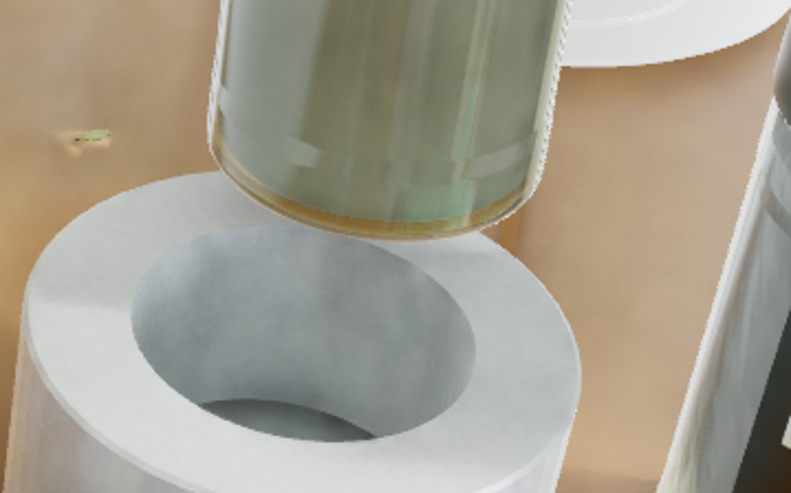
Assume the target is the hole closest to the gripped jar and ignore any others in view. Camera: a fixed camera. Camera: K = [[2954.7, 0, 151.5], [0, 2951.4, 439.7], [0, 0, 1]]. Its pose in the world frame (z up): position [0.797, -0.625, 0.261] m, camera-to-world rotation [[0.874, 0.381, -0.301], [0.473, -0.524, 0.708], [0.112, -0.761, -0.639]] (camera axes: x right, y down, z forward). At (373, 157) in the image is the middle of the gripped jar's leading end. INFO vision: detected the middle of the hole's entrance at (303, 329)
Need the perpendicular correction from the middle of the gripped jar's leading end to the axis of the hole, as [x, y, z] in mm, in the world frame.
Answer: [2.6, -21.4, 0.0]
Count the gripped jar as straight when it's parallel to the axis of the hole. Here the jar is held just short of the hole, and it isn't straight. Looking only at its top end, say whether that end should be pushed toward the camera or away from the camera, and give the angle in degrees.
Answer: Toward the camera, 3°
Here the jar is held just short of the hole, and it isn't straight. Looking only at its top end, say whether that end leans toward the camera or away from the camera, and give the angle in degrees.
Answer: Away from the camera, 3°
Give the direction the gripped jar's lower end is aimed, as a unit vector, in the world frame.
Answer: [0.06, -0.03, -1.00]
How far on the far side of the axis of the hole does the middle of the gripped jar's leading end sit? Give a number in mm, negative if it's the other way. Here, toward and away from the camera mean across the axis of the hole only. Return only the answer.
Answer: +21.1
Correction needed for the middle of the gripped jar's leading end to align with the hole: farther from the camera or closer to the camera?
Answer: Closer
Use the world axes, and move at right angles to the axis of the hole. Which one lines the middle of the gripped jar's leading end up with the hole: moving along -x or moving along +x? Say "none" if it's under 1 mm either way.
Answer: +x
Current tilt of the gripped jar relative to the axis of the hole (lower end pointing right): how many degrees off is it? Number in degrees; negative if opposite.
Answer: +3
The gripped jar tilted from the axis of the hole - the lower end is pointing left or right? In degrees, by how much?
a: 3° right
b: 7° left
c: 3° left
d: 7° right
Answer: a
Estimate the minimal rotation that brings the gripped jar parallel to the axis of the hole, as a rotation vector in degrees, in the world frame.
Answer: [2, 3, 0]
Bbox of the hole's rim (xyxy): [130, 226, 475, 442]
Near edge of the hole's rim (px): (282, 437)
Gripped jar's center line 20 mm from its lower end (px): (392, 21)
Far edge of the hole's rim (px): (323, 230)
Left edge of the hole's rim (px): (132, 297)
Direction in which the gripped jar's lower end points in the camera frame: [-0.08, 0.80, 0.60]
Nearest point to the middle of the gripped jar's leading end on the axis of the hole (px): (319, 243)
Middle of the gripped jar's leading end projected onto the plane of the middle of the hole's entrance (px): (357, 241)
